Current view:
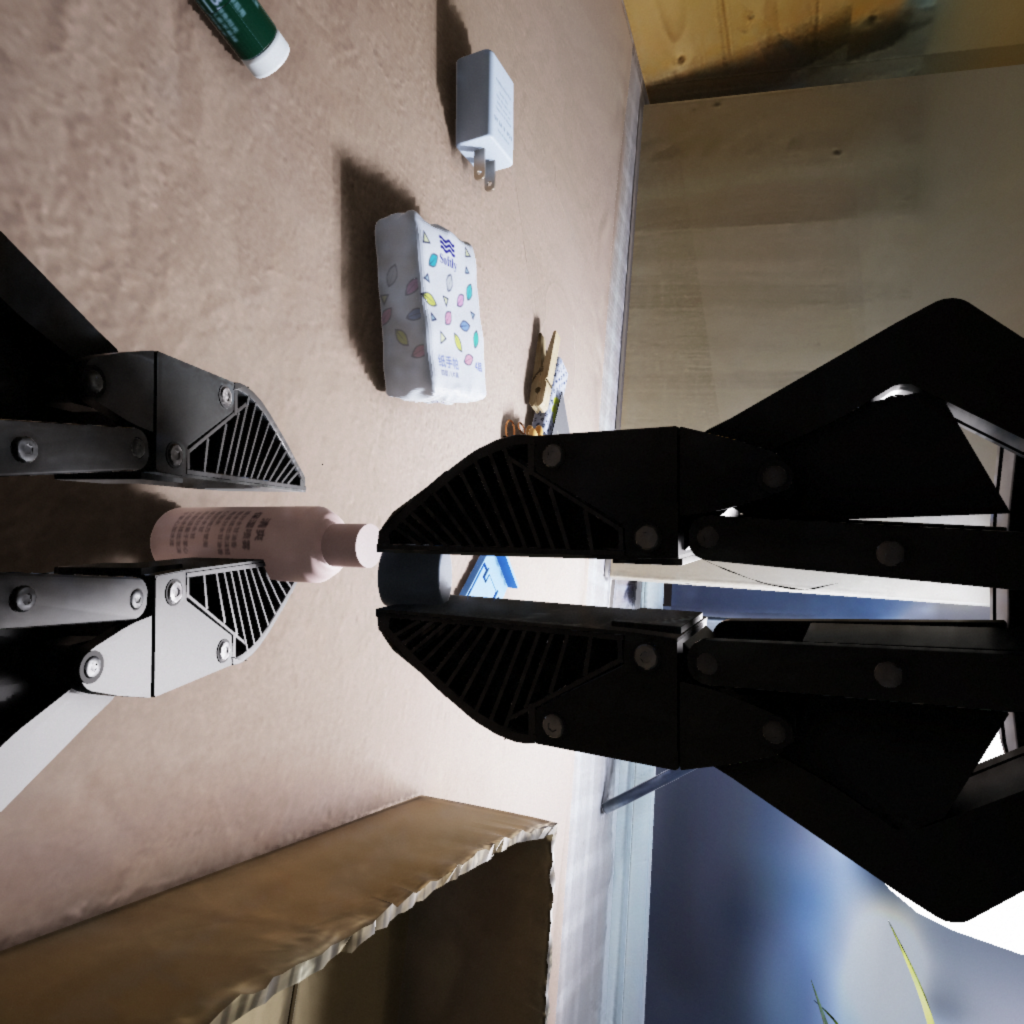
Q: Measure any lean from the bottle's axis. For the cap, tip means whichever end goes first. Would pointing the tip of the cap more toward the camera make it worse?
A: Yes

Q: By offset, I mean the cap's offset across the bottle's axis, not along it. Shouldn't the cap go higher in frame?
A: Yes

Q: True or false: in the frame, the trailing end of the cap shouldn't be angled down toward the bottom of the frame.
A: False

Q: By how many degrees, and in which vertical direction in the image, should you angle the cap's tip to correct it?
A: 1.6° up

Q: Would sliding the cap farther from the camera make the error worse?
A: No

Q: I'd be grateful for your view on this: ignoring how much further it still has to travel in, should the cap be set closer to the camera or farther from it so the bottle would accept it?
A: farther
